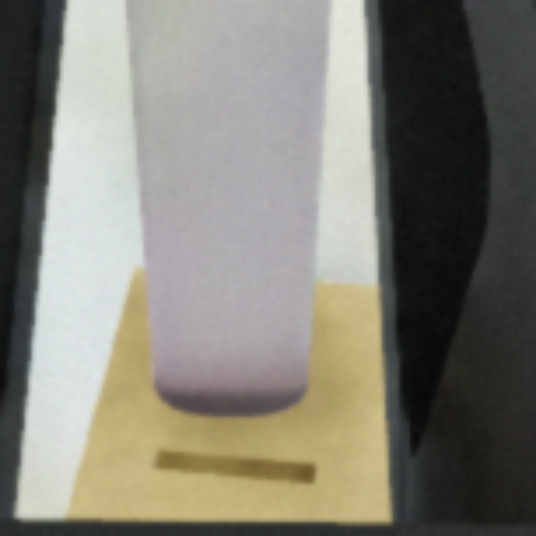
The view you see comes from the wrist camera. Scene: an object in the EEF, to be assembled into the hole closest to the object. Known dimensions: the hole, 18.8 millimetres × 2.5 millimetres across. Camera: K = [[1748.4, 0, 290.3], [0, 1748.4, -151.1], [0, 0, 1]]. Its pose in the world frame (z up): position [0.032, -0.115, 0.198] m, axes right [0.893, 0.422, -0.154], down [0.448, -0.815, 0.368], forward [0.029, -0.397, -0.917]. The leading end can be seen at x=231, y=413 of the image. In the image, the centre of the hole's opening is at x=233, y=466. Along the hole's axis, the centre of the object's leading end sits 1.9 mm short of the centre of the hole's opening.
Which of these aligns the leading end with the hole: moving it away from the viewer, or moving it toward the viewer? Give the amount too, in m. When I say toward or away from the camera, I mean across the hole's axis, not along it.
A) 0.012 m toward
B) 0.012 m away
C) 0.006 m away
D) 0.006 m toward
D
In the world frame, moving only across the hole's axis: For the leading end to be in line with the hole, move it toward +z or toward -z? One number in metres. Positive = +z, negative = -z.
0.005
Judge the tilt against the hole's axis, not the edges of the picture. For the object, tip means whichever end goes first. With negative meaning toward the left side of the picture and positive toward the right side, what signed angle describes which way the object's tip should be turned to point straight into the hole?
+4°
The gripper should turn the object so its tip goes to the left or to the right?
So the tip goes to the right.
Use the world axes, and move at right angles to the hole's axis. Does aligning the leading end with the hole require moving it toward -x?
No
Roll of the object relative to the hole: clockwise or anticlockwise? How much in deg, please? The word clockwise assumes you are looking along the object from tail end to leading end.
8 deg anticlockwise
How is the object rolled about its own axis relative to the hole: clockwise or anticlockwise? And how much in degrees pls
8 deg anticlockwise
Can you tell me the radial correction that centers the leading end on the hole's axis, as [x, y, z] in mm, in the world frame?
[1.7, -0.9, 5.4]
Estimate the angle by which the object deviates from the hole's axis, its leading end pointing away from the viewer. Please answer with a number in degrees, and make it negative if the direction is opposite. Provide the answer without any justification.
9
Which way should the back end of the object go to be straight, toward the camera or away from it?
Away from the camera, by 9°.
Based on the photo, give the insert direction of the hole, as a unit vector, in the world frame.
[0.44, -0.86, -0.28]
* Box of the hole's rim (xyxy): [151, 449, 316, 484]
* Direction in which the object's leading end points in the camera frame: [-0.02, 0.69, 0.72]
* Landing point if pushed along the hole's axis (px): x=232, y=422
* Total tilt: 10 deg
